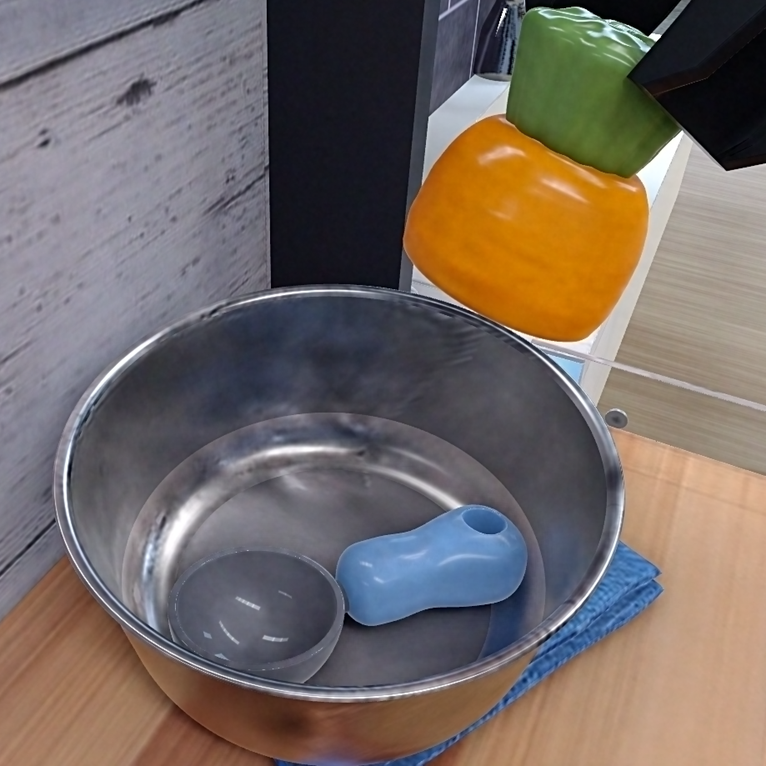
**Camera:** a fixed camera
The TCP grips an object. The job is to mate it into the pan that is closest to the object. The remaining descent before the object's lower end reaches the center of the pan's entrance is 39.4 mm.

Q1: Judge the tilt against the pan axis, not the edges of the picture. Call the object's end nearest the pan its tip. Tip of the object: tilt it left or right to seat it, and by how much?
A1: Right by 19°
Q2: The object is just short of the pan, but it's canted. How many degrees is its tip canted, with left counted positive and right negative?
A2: +19°
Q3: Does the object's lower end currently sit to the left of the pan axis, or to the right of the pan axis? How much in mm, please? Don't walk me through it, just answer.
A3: right, 25.5 mm
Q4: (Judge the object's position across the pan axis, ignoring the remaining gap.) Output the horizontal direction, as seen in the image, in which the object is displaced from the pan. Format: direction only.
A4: right
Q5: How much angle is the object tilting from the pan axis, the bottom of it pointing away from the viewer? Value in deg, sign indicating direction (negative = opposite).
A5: -12
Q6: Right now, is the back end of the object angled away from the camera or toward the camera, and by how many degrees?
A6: Away from the camera, 12 degrees
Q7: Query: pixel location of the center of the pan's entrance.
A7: (342, 441)
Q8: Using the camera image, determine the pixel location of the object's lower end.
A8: (491, 291)
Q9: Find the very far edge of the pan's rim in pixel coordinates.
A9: (369, 295)
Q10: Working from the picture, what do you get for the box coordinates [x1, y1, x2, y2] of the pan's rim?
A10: [70, 294, 611, 684]
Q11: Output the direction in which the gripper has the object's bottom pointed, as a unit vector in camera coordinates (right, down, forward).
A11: [-0.38, 0.82, 0.43]
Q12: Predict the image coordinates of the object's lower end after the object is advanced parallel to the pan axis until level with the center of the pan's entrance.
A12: (465, 452)
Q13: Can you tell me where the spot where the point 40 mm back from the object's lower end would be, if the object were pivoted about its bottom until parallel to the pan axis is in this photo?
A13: (528, 69)
